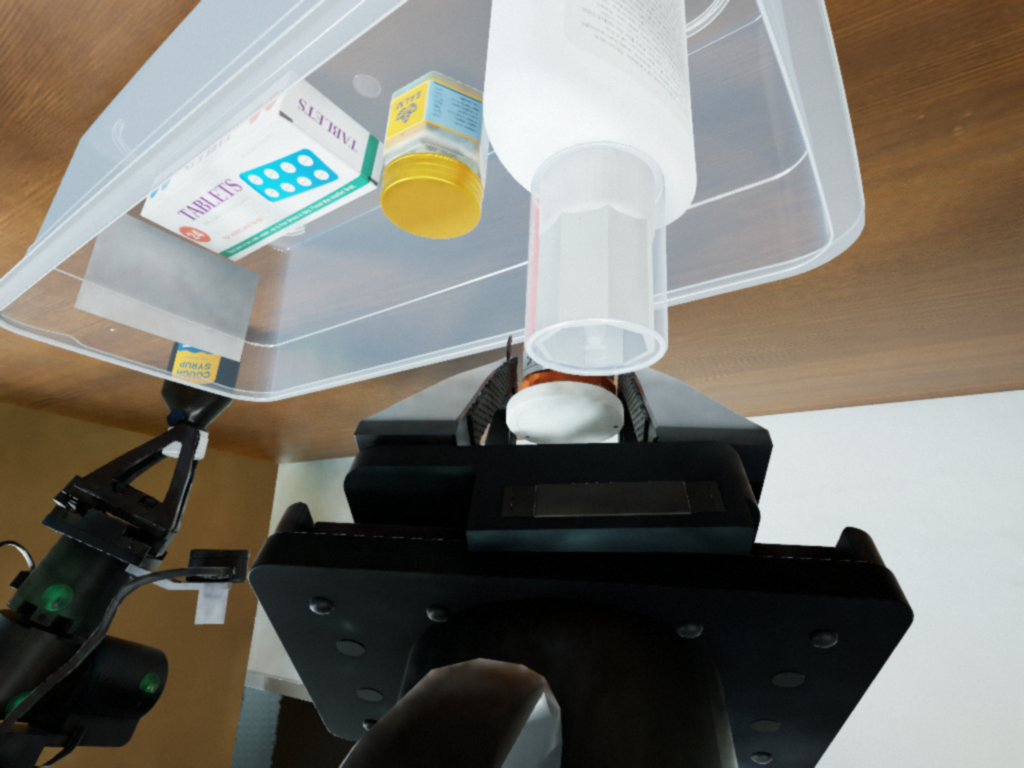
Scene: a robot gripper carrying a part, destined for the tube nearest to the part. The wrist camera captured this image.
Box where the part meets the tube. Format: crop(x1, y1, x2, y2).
crop(470, 290, 670, 490)
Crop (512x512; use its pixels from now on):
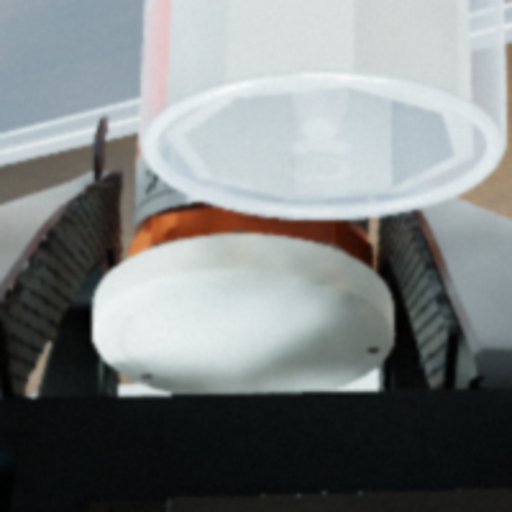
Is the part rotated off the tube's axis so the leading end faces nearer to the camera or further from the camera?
Further
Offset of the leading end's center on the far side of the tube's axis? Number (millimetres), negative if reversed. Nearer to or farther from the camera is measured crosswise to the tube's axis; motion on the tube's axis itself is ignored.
-2
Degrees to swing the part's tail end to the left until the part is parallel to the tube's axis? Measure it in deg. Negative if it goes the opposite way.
1
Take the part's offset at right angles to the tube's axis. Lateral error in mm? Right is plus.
-1 mm
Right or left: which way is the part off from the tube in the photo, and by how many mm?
Left, 1 mm
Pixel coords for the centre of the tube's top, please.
[248, 272]
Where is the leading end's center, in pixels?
[242, 305]
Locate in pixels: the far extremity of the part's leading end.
[241, 368]
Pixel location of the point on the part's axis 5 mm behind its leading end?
[241, 344]
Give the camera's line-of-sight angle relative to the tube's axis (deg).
72°
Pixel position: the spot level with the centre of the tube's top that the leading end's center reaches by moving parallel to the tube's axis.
[243, 266]
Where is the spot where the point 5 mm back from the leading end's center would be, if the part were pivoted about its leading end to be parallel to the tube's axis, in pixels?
[240, 347]
